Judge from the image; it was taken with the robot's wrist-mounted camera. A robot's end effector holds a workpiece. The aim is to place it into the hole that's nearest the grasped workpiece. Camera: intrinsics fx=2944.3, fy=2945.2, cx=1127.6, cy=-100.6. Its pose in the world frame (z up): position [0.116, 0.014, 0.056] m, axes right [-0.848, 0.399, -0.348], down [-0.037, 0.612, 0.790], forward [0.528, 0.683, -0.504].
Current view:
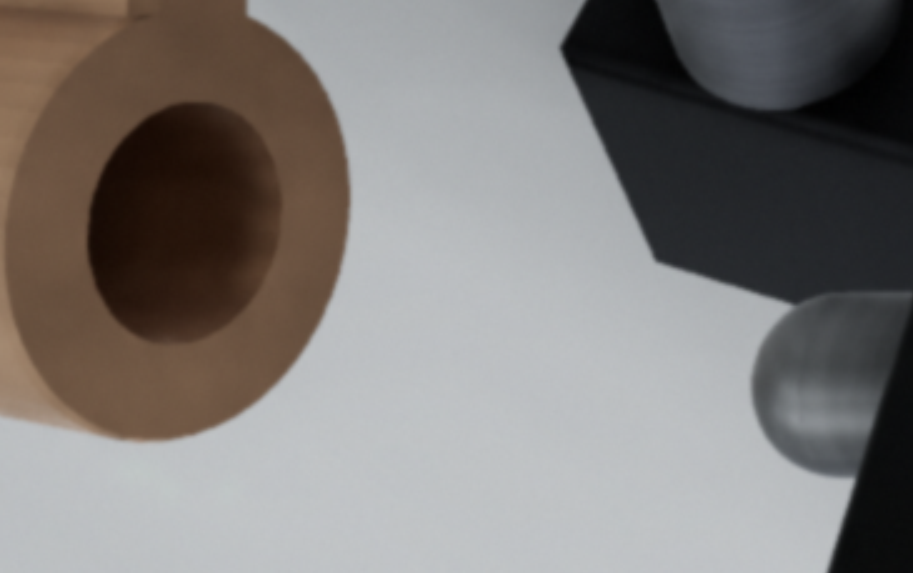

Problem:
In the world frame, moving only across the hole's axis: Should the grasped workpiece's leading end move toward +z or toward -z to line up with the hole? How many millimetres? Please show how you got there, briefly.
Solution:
Move toward the bottom of the picture ≈ -3.0 mm, along [0.00, 0.43, 0.90]
Move further from the camera ≈ 0.1 mm, along [0.00, 0.90, -0.43]
z: -3.0 × 0.9 + 0.1 × -0.43 = -2.7 mm
=> -z, 2.7 mm
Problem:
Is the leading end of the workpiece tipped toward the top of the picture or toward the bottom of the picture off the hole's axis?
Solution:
down
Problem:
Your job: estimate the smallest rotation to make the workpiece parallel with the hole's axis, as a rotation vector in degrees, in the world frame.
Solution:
[0, 8, 1]
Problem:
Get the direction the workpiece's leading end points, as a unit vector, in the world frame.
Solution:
[0.99, -0.01, 0.13]
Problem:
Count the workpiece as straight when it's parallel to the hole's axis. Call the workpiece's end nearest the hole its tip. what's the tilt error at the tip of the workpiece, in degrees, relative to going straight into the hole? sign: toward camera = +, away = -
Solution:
+4°
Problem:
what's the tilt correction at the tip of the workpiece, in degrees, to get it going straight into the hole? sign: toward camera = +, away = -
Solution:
-4°
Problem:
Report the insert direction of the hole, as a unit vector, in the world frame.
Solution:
[1.00, 0.00, 0.00]
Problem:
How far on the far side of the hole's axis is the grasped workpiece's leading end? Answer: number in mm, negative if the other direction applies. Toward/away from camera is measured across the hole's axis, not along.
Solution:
-0.1
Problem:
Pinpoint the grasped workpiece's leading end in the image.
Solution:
[766, 383]
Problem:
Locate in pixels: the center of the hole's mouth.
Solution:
[187, 222]
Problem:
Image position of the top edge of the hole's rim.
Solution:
[211, 102]
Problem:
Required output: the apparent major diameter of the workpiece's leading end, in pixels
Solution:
150 px
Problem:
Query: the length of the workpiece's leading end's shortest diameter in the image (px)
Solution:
83 px
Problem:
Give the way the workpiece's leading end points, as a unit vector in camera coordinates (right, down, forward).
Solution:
[-0.89, 0.06, 0.45]
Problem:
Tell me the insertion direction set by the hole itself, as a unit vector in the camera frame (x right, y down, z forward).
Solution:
[-0.85, -0.04, 0.53]
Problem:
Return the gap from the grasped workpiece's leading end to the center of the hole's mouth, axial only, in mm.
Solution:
33.9 mm
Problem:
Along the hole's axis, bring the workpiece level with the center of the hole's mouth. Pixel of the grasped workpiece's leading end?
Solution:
[172, 289]
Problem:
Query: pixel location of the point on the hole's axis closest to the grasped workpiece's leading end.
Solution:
[781, 305]
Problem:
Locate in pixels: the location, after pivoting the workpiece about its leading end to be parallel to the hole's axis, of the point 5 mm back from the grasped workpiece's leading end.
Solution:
[870, 400]
